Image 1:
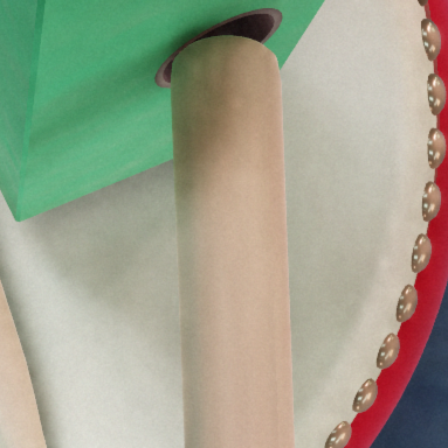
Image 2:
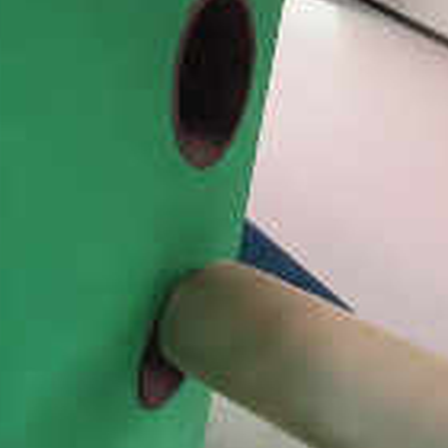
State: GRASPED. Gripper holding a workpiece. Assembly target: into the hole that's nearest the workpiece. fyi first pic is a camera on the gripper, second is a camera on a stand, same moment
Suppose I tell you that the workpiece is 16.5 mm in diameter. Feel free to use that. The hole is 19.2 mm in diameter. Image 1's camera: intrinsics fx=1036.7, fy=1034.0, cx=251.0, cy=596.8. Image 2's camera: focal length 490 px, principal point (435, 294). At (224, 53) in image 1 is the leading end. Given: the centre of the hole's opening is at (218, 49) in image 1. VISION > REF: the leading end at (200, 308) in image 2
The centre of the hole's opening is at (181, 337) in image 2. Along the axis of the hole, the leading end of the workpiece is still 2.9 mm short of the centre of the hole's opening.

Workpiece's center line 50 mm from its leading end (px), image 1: (237, 388)
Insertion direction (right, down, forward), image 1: [-0.42, -0.89, -0.17]
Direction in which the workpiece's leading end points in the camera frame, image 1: [-0.04, -1.00, -0.01]
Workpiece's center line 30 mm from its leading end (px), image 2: (382, 403)
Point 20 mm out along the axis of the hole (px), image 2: (313, 375)
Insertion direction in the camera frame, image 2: [-0.95, -0.30, -0.10]
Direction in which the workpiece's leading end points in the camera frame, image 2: [-0.87, -0.37, 0.32]
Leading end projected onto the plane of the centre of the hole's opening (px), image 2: (179, 302)
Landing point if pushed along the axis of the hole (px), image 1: (216, 34)
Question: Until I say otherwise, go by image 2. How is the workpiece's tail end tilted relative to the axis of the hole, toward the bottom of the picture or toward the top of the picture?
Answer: Down
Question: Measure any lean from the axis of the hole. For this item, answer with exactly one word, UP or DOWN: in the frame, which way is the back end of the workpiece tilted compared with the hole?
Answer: DOWN
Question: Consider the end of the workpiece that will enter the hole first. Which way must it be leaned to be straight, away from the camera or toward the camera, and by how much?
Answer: Toward the camera, 23°
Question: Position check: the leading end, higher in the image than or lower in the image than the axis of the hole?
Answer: Higher
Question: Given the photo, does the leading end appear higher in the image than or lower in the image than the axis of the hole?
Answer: Higher
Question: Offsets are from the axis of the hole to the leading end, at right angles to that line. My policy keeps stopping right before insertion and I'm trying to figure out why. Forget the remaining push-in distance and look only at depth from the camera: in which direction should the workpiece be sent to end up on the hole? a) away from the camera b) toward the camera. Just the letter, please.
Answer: a
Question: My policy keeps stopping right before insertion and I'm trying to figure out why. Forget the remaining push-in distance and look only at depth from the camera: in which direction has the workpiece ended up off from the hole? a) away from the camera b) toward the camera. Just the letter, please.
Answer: b
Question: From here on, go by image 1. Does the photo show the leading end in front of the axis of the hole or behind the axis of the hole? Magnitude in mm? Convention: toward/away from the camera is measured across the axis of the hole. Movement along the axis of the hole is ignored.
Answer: In front, 7.1 mm
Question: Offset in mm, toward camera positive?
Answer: 7.1 mm
